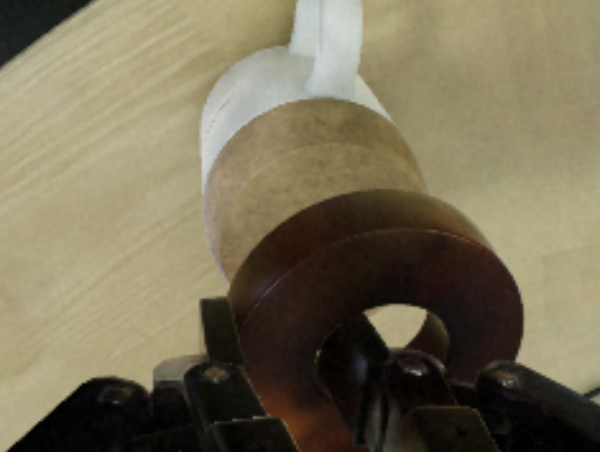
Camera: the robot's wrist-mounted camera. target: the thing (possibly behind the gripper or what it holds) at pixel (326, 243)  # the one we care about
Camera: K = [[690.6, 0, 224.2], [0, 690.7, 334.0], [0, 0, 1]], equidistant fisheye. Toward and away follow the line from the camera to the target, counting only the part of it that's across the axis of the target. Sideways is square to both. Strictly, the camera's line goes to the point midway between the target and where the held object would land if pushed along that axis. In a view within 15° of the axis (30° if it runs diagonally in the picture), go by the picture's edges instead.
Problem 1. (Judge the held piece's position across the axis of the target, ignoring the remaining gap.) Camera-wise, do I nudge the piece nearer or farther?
farther
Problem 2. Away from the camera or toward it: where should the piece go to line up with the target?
Away from it
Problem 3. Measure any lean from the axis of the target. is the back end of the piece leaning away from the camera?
yes
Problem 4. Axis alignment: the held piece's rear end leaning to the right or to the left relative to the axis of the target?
right
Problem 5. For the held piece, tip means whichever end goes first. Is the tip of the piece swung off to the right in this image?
No.
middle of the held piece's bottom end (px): (365, 315)
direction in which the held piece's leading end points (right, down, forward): [-0.09, -0.63, 0.77]
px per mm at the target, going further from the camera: 2.5
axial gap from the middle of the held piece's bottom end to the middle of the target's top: 62.8 mm
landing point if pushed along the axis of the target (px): (327, 207)
